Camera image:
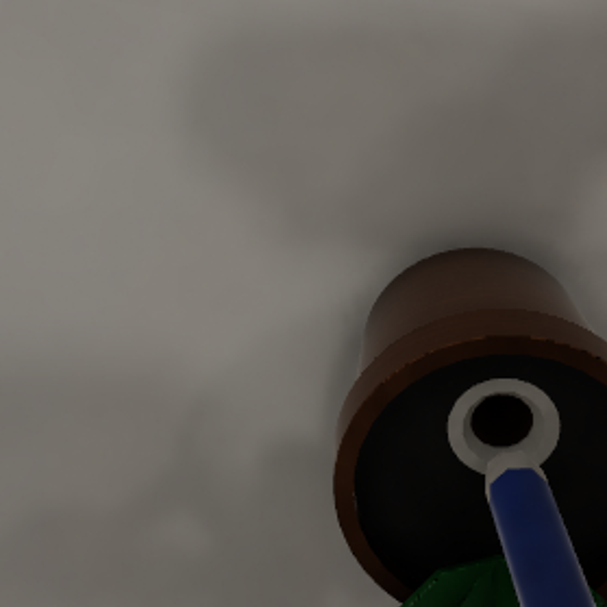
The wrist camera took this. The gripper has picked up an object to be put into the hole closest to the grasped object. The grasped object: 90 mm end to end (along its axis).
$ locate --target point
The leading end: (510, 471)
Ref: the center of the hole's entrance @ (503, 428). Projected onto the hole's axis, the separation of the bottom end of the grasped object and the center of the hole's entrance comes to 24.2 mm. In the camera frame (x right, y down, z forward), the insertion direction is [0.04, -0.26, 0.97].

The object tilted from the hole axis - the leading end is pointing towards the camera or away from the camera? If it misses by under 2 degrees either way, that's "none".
none

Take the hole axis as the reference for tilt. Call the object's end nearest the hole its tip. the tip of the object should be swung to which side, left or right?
right

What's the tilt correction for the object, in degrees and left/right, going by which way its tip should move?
4° right

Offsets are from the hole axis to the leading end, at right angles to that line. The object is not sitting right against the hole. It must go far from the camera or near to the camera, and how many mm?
Far from the camera, by 7.3 mm.

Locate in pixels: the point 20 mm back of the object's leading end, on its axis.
(535, 541)

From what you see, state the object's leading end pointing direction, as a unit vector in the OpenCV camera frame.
[-0.01, -0.22, 0.97]

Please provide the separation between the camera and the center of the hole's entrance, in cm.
27.8 cm

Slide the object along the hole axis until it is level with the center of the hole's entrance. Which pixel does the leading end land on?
(493, 396)

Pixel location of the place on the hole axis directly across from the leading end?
(522, 505)

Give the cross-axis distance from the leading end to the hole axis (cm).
0.73
